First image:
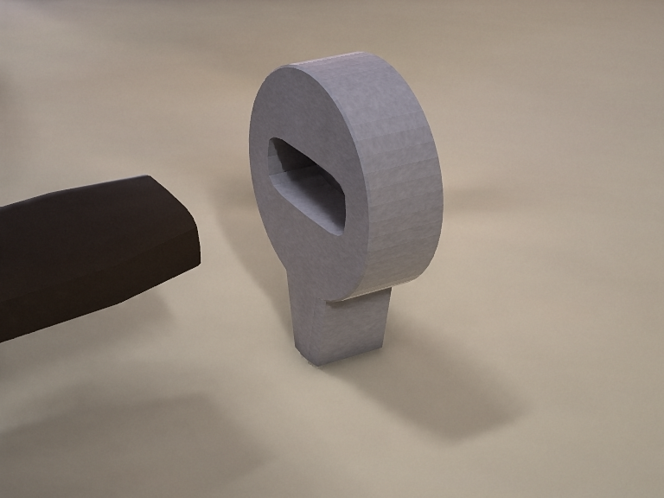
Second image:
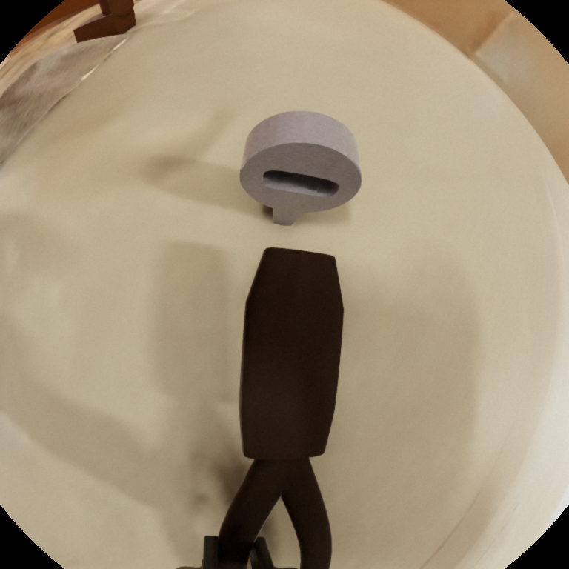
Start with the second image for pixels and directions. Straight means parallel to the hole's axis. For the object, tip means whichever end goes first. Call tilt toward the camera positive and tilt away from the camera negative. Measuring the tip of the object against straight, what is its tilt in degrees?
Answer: +4.9°
